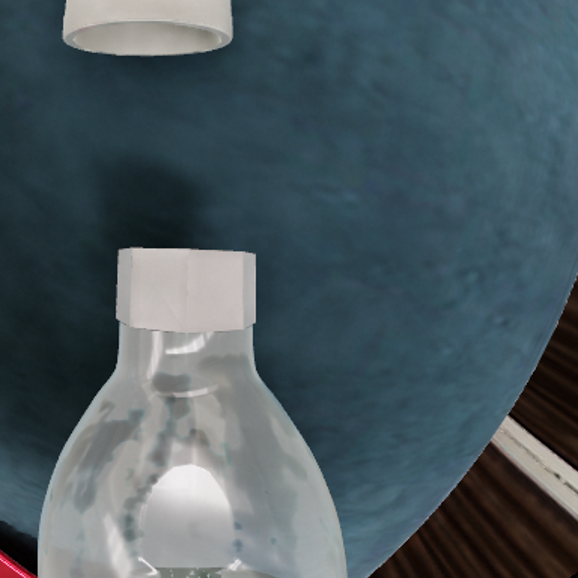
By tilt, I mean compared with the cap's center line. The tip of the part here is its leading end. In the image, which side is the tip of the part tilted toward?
Right
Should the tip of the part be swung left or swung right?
It should be swung left.
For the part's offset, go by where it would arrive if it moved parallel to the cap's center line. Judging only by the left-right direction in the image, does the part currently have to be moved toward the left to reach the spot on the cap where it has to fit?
Yes
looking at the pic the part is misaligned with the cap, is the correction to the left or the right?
to the left
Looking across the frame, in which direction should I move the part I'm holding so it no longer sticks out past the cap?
To the left.
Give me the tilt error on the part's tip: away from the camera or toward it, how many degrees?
Away from the camera, 22°
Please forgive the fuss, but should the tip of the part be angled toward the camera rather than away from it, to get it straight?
Yes
